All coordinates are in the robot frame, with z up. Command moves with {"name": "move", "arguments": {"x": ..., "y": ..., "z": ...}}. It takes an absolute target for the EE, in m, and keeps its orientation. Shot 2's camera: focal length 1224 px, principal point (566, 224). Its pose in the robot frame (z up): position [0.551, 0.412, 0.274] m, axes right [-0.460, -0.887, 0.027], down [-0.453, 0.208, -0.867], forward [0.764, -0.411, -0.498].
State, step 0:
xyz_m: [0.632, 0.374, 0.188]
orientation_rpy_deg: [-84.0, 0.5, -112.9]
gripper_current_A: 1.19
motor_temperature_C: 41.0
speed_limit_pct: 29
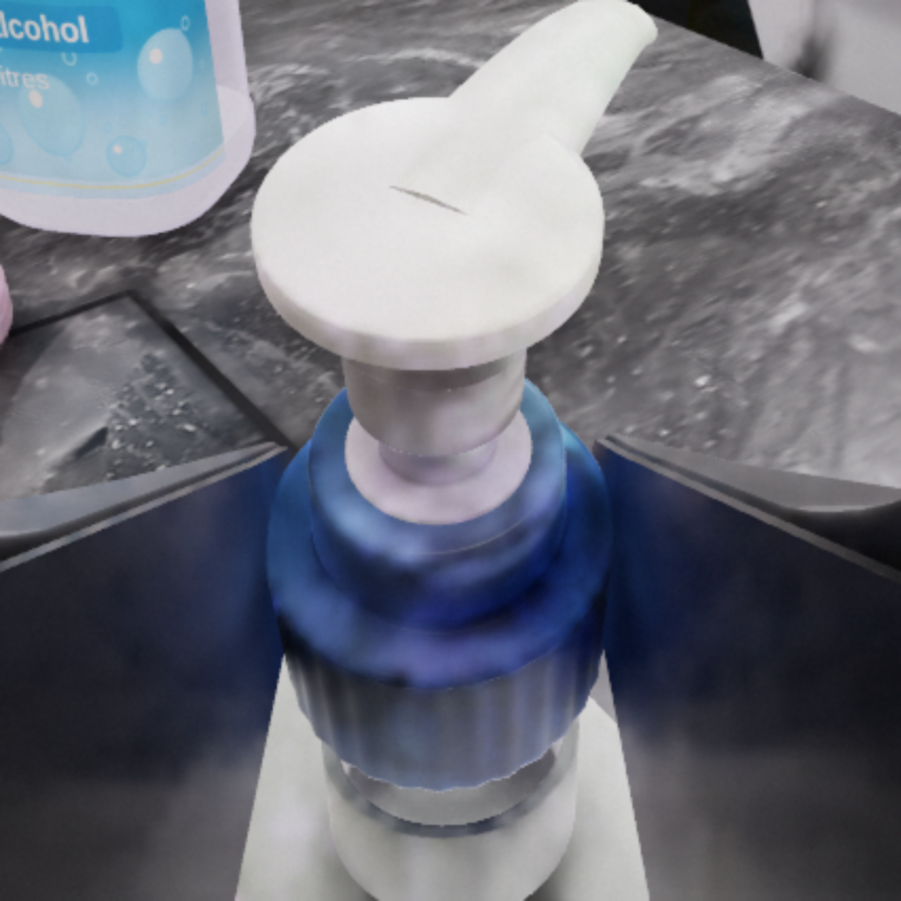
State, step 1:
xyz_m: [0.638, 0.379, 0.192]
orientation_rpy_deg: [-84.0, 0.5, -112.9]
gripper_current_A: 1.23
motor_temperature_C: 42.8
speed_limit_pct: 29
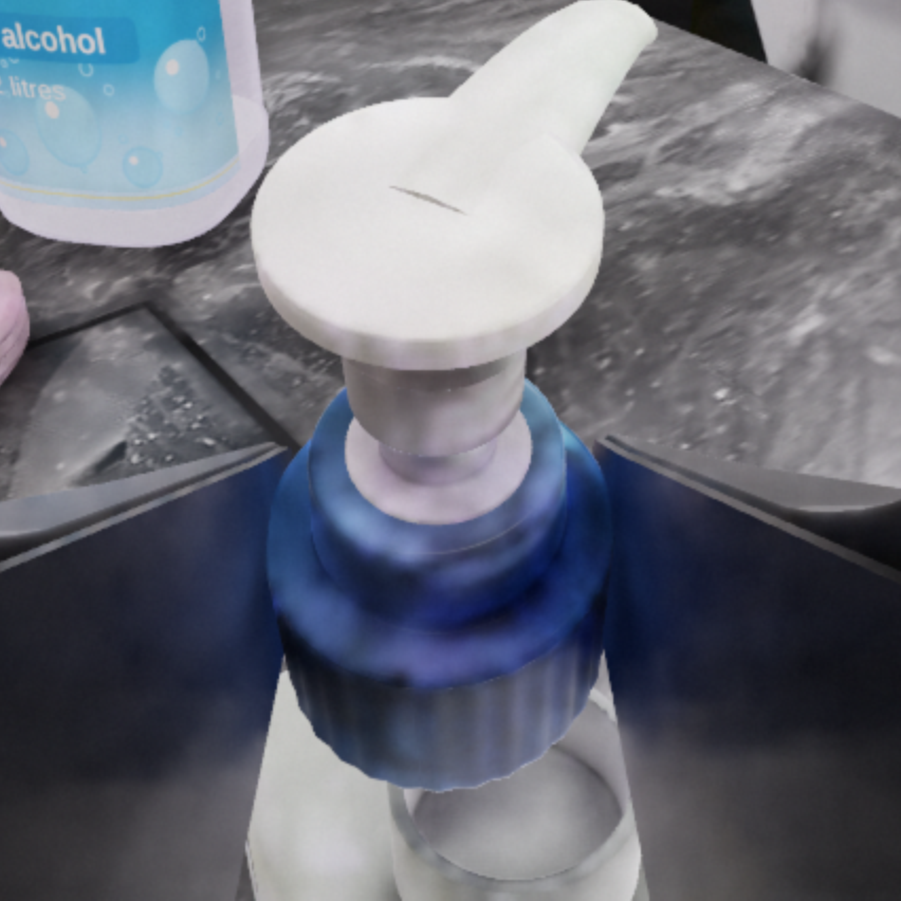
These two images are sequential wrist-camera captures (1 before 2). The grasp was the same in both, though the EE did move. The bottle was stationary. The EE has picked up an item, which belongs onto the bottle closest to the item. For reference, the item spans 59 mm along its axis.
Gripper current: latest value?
1.23 A
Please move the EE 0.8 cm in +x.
{"name": "move", "arguments": {"x": 0.646, "y": 0.379, "z": 0.192}}
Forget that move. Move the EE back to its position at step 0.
{"name": "move", "arguments": {"x": 0.632, "y": 0.374, "z": 0.188}}
